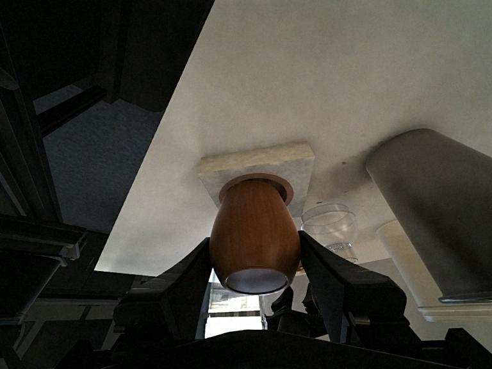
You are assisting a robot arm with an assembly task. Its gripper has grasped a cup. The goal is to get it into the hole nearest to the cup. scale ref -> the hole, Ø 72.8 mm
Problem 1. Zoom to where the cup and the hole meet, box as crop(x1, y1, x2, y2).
crop(170, 120, 380, 330)
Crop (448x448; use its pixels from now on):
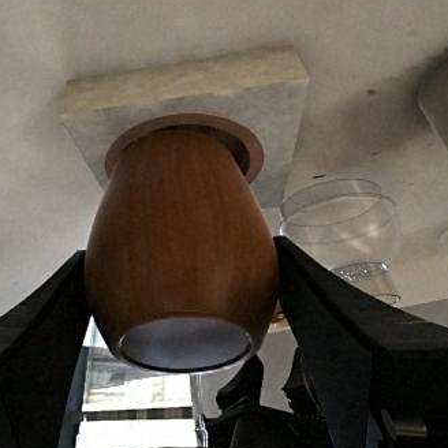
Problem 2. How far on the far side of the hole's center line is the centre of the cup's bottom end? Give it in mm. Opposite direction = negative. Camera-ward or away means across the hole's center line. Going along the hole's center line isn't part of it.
-4.0
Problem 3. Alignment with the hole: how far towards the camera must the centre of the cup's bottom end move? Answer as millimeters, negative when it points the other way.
-4.0
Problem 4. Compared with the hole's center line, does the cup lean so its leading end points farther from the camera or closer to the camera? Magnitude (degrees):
Farther, 12.2°
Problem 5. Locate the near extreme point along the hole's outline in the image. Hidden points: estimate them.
[181, 124]
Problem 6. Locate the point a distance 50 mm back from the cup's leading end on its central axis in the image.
[180, 265]
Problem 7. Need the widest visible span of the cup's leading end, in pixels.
123 px
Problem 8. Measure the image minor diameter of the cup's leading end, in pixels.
89 px
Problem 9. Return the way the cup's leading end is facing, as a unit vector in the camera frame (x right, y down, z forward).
[-0.01, -0.60, 0.80]
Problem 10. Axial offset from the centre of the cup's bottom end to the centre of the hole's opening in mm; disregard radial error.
8.6 mm
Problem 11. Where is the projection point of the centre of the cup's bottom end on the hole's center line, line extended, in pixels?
[184, 182]
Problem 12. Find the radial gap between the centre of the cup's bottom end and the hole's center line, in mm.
6.4 mm
